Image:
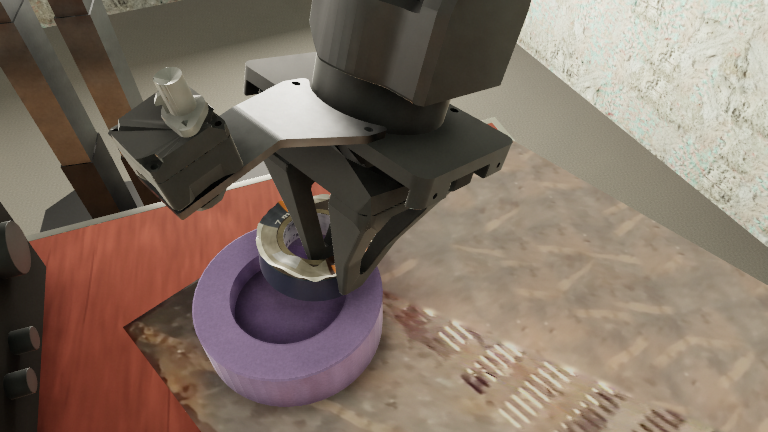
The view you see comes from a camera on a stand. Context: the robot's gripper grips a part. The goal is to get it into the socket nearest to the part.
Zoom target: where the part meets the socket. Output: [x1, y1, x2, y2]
[150, 50, 450, 350]
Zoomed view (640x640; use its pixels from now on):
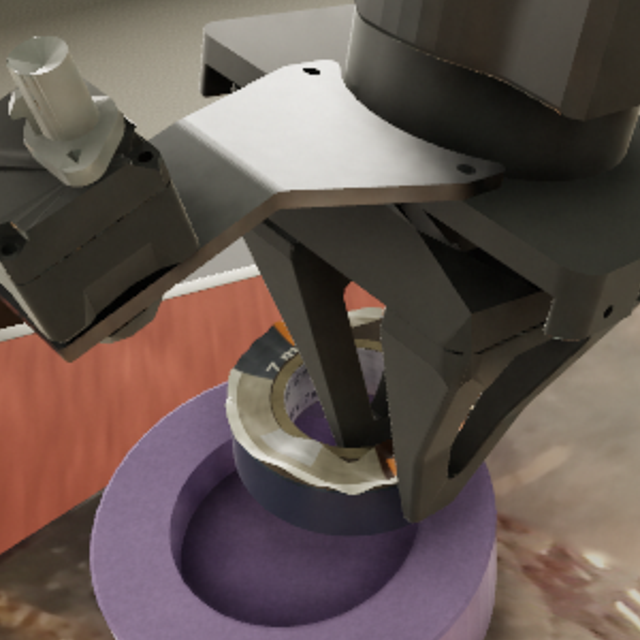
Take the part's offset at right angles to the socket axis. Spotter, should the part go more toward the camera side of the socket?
Yes
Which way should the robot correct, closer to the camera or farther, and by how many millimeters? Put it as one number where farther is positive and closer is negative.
-14.7 mm
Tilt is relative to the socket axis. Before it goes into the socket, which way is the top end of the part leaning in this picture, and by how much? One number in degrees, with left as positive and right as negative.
-5.6°
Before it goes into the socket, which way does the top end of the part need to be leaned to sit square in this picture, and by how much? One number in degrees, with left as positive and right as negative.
5.6°
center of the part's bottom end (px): (353, 441)
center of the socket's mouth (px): (295, 514)
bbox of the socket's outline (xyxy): [169, 417, 419, 627]
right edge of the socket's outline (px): (417, 488)
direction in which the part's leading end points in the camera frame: [-0.09, 0.70, 0.70]
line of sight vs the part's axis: 40.3 degrees
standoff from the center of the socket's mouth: 5.9 mm
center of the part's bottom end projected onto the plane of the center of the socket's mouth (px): (355, 454)
